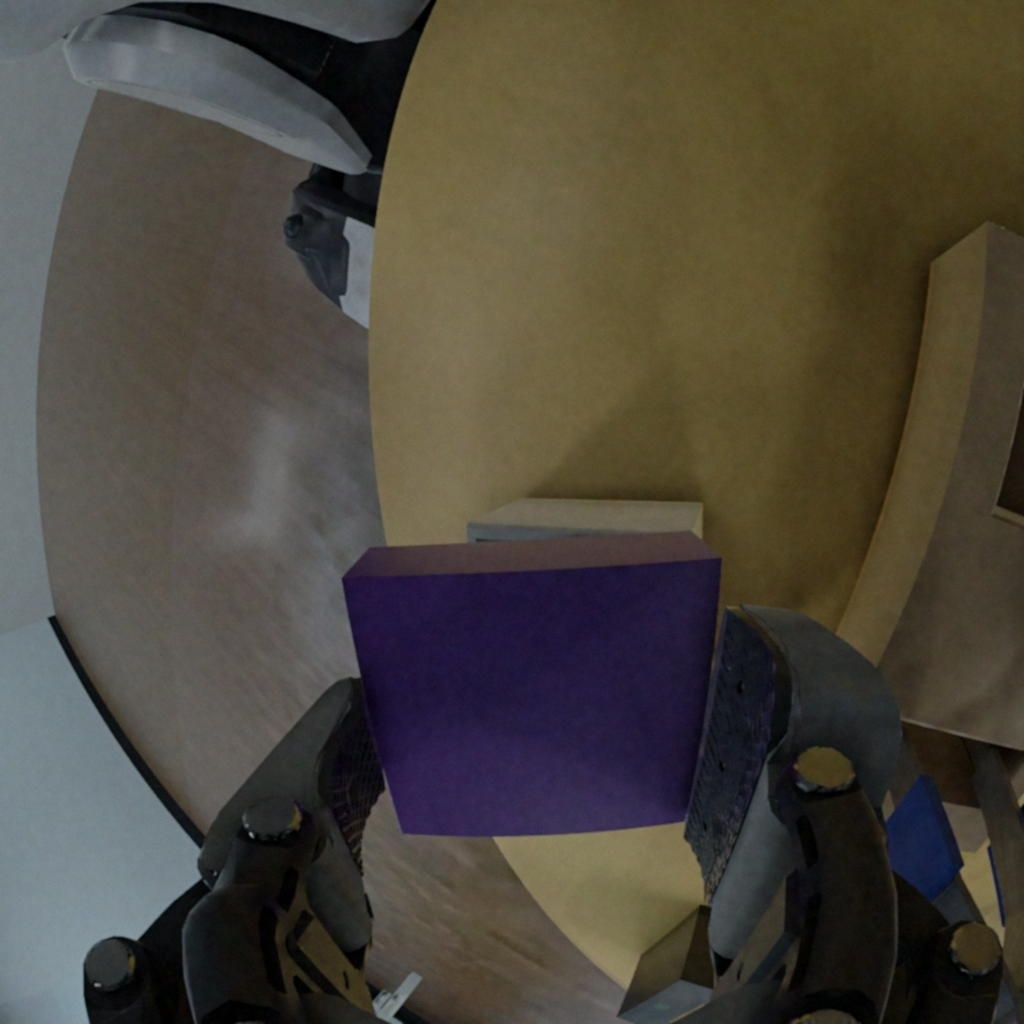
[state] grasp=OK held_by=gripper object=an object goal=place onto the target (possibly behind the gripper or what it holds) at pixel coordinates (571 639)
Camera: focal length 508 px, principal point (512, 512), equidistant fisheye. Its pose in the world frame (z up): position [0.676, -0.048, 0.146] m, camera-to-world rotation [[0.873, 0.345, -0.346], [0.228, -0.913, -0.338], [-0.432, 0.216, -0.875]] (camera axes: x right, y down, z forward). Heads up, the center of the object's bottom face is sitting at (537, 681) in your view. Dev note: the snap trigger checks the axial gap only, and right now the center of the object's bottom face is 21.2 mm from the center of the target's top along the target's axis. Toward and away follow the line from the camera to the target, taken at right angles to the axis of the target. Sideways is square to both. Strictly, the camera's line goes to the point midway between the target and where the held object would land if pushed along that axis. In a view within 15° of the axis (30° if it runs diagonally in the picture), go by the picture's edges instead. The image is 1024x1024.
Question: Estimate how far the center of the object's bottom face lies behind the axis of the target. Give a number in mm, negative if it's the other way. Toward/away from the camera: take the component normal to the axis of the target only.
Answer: 0.5

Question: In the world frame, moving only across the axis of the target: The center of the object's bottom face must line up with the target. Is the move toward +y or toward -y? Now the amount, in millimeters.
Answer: 0.4 mm +y

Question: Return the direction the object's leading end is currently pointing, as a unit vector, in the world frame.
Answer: [-0.40, -0.10, -0.91]

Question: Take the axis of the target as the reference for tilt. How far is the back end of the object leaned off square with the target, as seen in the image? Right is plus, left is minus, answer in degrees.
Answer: 21°

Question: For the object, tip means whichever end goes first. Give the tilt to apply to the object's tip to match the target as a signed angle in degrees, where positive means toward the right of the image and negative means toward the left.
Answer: +21°

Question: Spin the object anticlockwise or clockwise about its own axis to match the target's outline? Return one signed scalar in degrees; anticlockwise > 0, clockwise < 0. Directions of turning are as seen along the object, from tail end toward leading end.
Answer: 1

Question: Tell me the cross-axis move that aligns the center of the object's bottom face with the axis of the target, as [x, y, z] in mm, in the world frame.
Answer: [0.3, 0.4, 0.0]

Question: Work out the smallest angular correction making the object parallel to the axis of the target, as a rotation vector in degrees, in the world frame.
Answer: [6, -23, 0]

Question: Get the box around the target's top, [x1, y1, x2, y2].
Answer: [463, 525, 688, 745]

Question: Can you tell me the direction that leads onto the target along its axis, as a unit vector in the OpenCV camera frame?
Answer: [0.43, -0.22, 0.88]

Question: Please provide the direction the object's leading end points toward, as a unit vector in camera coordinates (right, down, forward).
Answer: [0.03, -0.24, 0.97]

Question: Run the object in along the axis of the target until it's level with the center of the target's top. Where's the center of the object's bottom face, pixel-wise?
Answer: (569, 640)

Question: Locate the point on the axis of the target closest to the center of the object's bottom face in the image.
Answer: (539, 680)

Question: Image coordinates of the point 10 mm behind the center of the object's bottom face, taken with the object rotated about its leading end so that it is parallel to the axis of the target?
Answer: (518, 704)
